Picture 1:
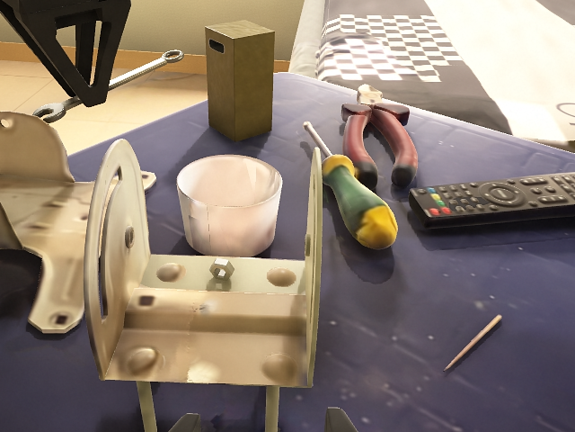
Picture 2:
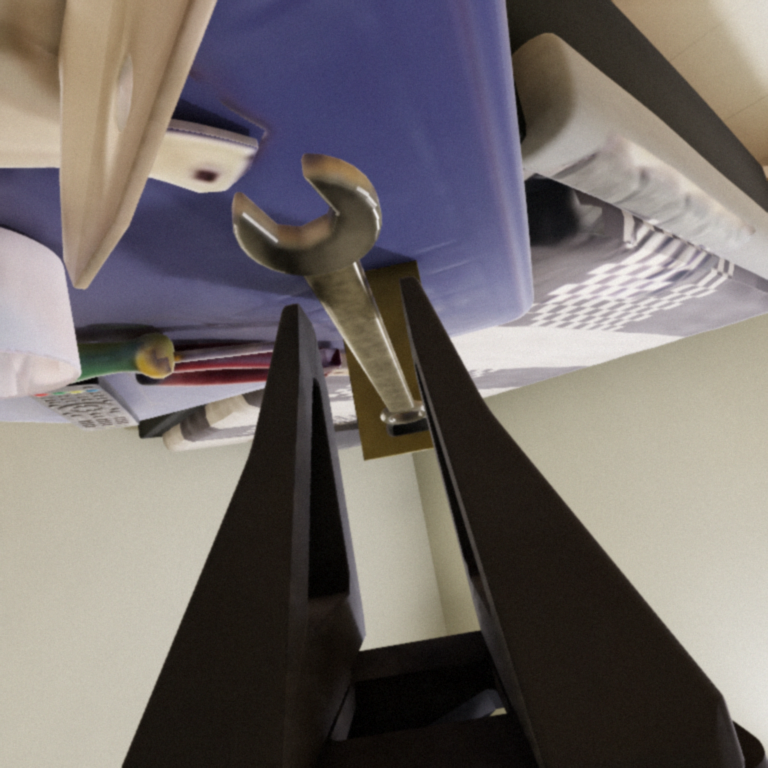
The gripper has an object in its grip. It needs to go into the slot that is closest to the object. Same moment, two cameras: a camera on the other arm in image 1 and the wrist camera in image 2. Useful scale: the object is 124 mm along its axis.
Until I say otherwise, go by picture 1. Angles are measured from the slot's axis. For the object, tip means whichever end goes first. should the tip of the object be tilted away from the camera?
yes

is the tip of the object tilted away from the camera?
no

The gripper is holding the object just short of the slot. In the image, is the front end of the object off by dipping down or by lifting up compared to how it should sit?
up

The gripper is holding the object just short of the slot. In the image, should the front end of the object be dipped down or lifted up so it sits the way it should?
down

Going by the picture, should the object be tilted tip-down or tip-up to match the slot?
tip-down
